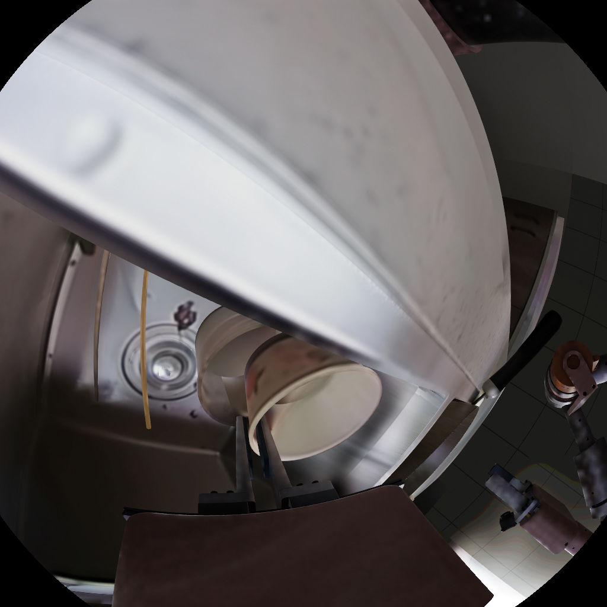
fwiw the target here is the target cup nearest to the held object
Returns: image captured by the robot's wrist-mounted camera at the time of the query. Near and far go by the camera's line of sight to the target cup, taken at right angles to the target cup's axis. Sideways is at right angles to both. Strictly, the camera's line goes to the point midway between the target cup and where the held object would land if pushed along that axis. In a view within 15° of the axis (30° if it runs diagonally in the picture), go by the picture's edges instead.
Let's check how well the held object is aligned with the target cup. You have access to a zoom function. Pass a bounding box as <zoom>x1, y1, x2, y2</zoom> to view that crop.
<zoom>140, 220, 390, 470</zoom>
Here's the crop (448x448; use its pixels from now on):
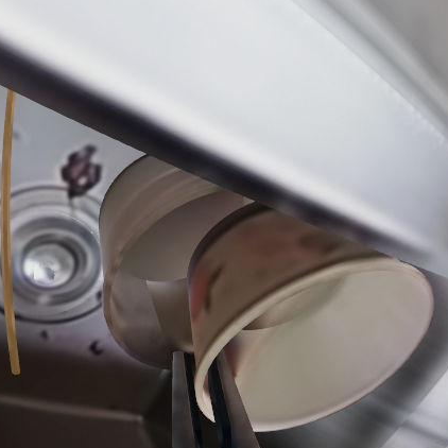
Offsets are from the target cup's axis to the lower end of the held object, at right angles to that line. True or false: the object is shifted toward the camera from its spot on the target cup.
True
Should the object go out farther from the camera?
Yes
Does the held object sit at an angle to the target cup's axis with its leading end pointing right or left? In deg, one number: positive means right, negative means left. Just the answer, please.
9.6
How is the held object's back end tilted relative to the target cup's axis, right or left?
left
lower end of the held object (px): (271, 266)
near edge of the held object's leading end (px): (234, 210)
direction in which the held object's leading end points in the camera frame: [-0.38, -0.46, 0.80]
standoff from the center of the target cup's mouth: 12.6 mm
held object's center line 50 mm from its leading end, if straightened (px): (325, 327)
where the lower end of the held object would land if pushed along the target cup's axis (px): (260, 253)
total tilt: 9.7°
